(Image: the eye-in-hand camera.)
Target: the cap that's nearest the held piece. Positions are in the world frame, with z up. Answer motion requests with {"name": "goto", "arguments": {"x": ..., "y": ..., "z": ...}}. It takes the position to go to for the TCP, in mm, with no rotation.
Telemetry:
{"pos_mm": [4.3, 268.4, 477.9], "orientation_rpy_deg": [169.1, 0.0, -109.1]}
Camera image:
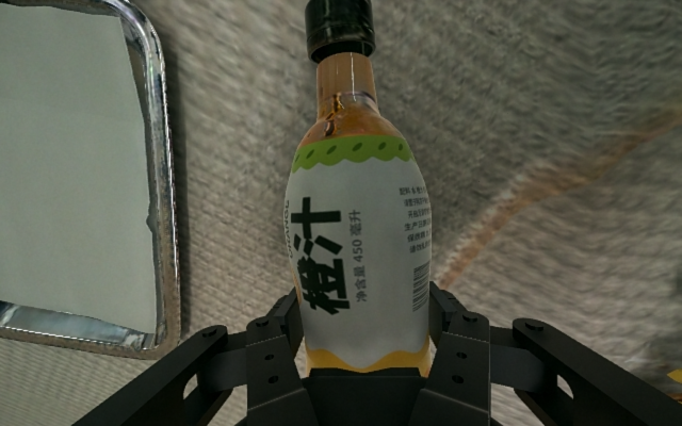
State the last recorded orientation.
[169.1, 0.0, -109.1]
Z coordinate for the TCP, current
477.9
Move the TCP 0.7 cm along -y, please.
{"name": "goto", "arguments": {"x": 4.3, "y": 261.4, "z": 477.9}}
